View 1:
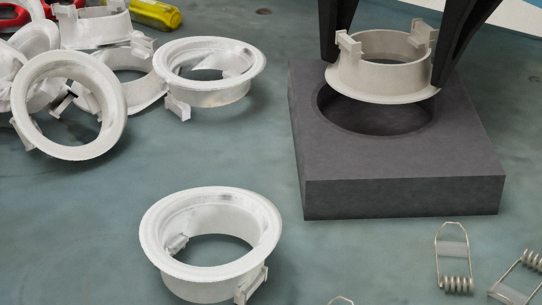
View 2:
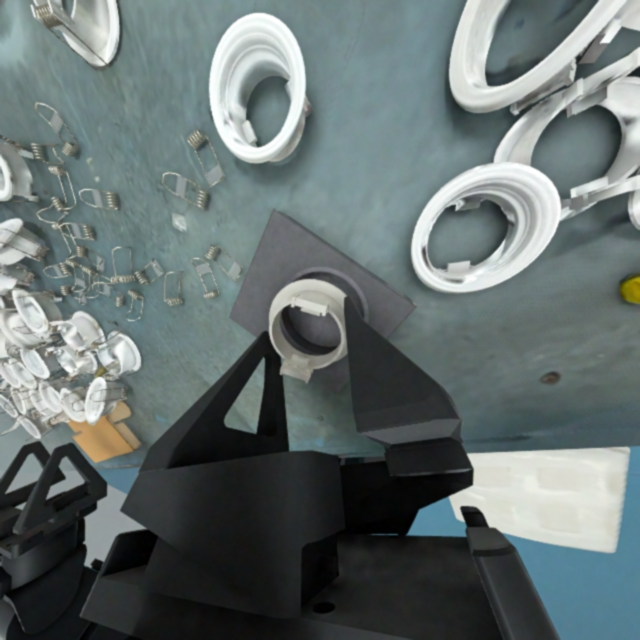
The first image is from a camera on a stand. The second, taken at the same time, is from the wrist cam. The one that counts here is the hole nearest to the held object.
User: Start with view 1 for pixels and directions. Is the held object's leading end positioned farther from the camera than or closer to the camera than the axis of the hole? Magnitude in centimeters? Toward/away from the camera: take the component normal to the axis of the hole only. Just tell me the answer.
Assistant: 0.1 cm farther
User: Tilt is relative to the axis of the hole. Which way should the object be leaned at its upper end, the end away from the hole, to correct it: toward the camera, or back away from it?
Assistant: Toward the camera
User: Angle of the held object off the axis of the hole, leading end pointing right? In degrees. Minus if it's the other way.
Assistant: +1
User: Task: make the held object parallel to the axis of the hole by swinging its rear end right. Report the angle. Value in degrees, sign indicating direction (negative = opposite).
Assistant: +1
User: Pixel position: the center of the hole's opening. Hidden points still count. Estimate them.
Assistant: [376, 102]
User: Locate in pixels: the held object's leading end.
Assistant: [383, 78]
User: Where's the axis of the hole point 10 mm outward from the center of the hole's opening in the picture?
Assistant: [377, 86]
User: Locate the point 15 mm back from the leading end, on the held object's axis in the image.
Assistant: [385, 52]
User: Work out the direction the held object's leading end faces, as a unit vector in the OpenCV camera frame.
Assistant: [-0.01, 0.86, 0.52]
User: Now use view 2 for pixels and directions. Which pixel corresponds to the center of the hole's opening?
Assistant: [320, 315]
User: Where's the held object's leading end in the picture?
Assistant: [312, 324]
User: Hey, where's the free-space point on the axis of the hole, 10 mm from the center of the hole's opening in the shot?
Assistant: [316, 319]
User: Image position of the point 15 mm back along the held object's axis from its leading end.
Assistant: [306, 334]
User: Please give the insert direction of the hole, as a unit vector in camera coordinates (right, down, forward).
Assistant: [0.27, -0.31, 0.91]
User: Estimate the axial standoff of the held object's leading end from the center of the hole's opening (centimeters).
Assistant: 1.5
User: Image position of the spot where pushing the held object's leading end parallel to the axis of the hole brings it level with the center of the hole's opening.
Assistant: [318, 318]
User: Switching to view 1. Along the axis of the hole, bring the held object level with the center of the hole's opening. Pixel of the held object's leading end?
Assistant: [381, 101]
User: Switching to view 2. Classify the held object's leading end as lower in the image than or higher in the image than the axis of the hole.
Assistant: Lower
